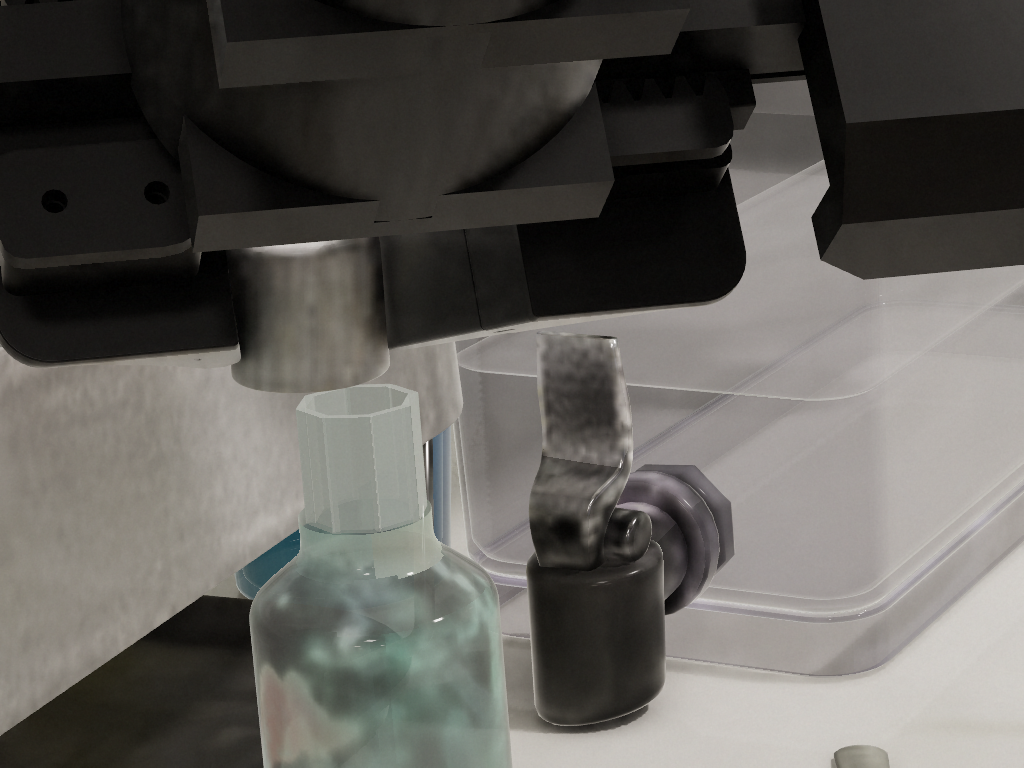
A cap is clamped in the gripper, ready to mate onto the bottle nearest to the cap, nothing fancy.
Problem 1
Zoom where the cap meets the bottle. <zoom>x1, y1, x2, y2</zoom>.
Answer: <zoom>130, 180, 480, 530</zoom>
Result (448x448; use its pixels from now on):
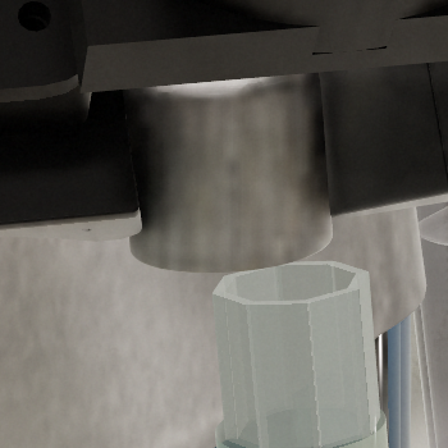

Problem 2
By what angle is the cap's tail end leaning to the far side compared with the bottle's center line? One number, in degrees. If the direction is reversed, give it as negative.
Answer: -1

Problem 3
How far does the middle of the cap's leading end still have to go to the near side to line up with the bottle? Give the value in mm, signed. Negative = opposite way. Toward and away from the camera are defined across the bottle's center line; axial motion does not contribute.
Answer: +3

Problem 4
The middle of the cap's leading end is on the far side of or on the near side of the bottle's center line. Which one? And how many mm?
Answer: 3 mm to the far side

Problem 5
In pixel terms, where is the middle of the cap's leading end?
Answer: [231, 244]

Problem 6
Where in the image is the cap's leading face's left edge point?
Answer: [130, 251]

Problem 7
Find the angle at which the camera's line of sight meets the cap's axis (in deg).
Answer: 74

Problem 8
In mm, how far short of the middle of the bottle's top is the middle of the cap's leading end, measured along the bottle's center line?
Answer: 4 mm

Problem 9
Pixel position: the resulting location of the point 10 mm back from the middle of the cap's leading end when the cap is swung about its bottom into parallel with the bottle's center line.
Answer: [224, 159]

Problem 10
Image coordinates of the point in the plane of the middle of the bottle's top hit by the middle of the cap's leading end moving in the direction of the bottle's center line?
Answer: [234, 279]
